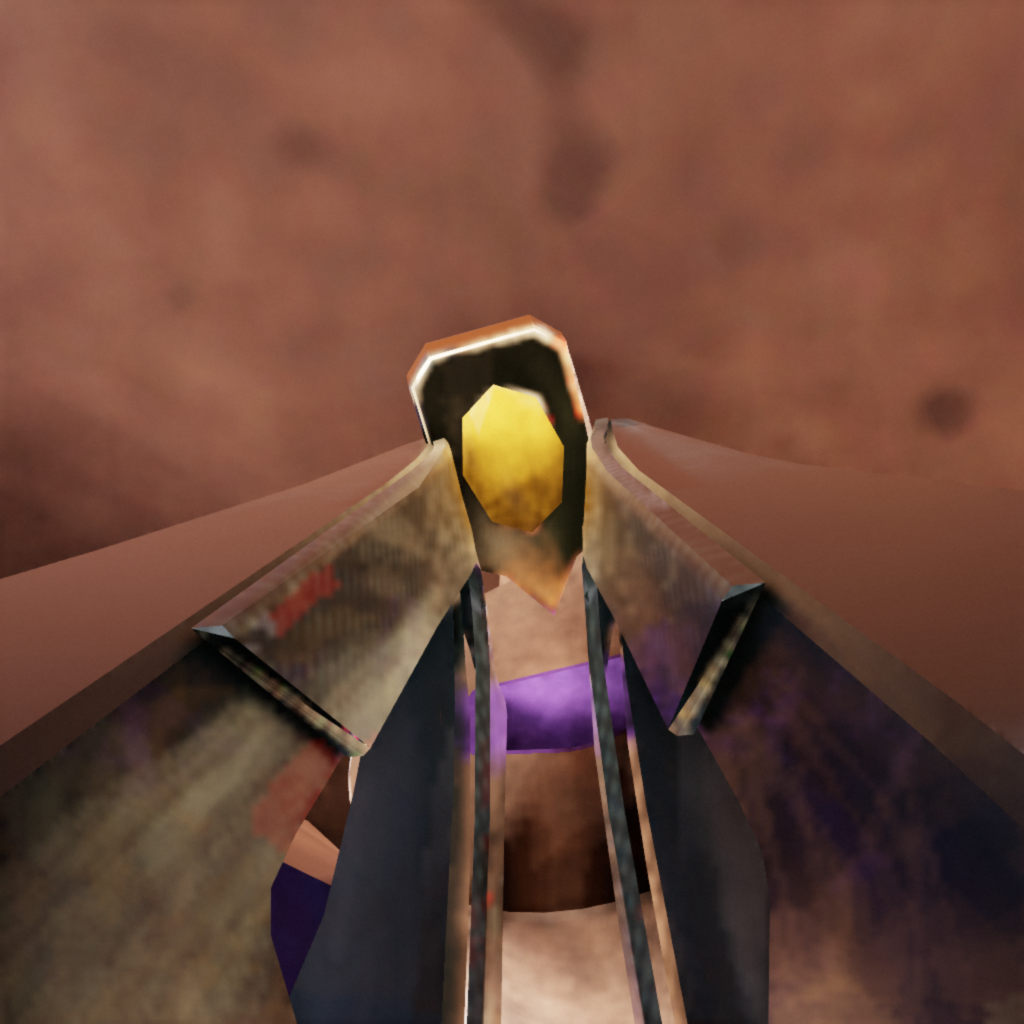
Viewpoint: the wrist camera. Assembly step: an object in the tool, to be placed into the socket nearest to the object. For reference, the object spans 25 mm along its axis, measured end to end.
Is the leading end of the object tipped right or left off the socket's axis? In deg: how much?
4° left
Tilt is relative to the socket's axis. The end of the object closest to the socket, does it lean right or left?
It leans left.
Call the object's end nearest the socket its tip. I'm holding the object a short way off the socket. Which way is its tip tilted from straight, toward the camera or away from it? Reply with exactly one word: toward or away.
toward
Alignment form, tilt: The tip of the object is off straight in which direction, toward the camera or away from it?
The tip is off straight by 3° toward the camera.
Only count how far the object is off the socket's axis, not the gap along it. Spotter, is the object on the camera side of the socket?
No
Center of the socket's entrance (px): x=577, y=705
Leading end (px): x=551, y=608
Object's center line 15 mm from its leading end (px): x=511, y=452
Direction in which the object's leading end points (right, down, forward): [0.22, 0.84, 0.49]
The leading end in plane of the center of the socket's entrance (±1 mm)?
No
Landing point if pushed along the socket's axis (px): x=576, y=677
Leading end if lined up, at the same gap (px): x=552, y=635
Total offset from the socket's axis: 3 mm
